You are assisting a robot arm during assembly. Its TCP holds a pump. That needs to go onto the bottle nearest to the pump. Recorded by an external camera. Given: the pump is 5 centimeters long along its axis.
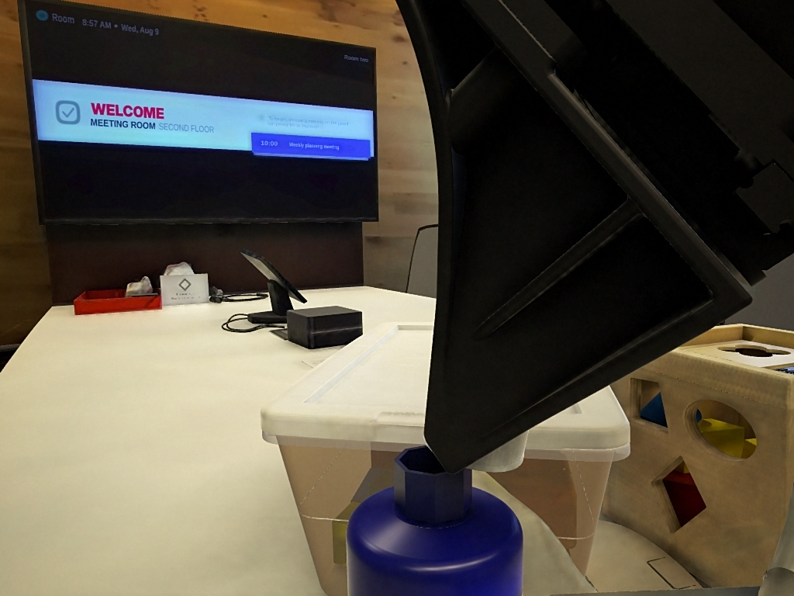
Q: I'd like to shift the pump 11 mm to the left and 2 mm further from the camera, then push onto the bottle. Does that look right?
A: Not yet. Swing the pump's back end 11 degrees to the left and 3 degrees further from the camera, pivoting on its lower end. Then make that move, and guide it straight on.
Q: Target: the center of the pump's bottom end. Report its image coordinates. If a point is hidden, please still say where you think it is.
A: (472, 446)
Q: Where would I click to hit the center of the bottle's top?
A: (432, 459)
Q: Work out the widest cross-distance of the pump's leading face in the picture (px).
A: 102 px
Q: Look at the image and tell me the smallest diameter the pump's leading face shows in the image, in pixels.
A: 42 px
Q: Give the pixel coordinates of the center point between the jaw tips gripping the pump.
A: (455, 437)
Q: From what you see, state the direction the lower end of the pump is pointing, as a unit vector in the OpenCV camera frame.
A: [-0.16, 0.97, 0.18]
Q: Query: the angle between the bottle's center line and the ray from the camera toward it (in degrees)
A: 67 degrees
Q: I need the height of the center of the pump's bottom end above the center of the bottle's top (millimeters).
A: 5 mm
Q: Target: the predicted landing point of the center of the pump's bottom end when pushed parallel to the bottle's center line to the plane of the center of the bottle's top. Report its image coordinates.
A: (472, 463)
